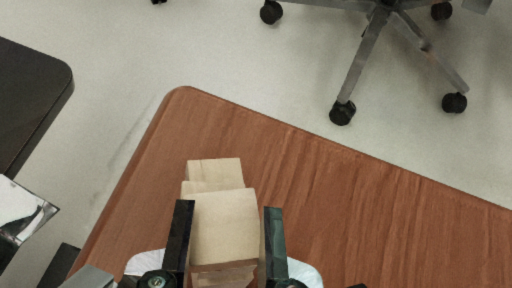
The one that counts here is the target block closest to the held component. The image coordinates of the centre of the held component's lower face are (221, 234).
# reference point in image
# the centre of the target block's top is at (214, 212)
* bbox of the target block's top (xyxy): [179, 179, 248, 247]
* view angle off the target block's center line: 21°
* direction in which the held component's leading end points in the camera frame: [-0.11, 0.46, 0.88]
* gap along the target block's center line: 4.7 mm
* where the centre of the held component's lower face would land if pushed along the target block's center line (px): (219, 237)
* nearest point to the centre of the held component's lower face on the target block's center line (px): (215, 208)
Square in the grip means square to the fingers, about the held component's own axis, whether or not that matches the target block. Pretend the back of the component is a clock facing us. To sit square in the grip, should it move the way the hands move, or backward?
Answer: It should move the way the hands move, 12°.
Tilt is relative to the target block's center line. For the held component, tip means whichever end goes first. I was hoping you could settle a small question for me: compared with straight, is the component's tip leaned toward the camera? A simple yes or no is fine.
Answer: No
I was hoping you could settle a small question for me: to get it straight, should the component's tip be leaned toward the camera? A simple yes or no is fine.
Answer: Yes
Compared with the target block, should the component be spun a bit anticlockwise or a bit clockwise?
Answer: clockwise
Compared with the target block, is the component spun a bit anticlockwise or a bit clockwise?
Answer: anticlockwise
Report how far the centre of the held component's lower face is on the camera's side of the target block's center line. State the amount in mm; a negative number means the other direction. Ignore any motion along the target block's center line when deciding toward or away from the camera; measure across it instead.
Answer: +9.7
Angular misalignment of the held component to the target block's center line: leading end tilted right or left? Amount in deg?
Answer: right, 4°
